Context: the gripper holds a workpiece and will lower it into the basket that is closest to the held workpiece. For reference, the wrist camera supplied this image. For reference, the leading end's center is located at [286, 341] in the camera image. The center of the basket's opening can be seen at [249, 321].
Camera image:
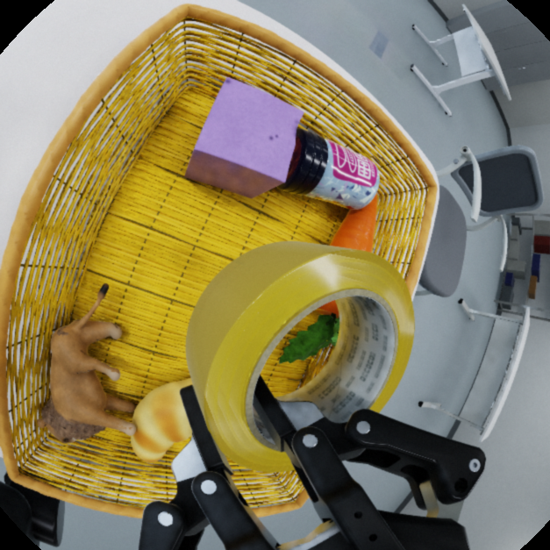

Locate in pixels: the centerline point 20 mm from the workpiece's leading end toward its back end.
[305, 357]
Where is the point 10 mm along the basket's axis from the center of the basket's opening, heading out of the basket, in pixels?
[256, 326]
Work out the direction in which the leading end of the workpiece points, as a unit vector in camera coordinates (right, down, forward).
[-0.46, -0.20, 0.86]
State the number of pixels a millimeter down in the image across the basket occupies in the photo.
1.7
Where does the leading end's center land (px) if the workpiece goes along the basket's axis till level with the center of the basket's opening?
[277, 335]
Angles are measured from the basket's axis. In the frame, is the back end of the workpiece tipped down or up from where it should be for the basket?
down
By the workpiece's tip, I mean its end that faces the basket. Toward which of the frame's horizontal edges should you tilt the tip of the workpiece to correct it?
Toward the bottom edge
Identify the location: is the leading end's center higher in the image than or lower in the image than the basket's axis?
lower
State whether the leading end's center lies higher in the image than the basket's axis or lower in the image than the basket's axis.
lower
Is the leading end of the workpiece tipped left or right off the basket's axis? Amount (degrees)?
0°
